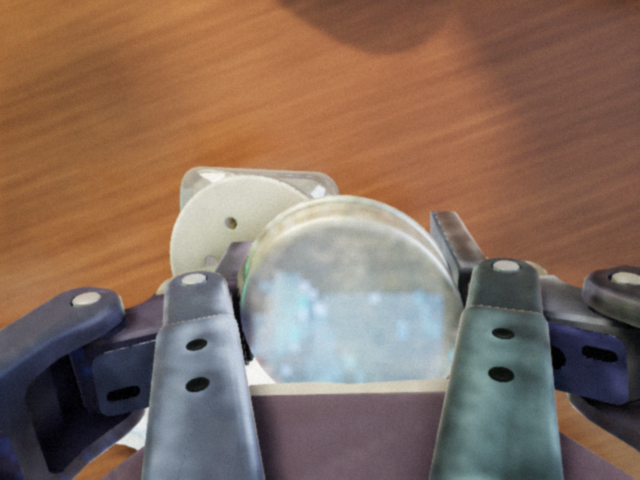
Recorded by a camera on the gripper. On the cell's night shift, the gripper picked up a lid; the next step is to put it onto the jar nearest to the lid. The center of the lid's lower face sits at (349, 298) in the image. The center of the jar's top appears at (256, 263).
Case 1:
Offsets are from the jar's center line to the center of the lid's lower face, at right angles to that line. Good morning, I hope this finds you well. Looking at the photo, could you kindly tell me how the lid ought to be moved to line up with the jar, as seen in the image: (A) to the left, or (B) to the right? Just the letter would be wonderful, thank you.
A

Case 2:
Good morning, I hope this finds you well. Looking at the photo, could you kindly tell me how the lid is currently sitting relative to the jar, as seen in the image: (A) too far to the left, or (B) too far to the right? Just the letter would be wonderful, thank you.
B

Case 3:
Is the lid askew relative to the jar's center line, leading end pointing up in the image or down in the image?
up

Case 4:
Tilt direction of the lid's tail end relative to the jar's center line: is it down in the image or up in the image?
down

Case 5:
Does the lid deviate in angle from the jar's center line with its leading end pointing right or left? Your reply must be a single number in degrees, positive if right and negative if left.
+3

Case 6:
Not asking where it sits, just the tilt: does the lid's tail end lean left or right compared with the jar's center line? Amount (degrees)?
left, 3°

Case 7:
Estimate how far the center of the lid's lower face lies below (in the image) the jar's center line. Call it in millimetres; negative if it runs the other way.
+5.1

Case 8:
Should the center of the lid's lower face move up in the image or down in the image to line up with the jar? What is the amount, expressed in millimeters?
up, 5.1 mm

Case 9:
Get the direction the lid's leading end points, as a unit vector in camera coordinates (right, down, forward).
[0.05, -0.38, 0.93]

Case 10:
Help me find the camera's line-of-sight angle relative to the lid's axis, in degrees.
29°

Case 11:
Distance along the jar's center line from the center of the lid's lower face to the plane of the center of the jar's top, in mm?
Hard to tell when looking along the axis: probably 3 to 17 mm. A side view would help.

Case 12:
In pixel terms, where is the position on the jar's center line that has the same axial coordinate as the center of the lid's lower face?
(250, 275)

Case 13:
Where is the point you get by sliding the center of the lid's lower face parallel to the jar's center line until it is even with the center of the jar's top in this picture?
(345, 284)
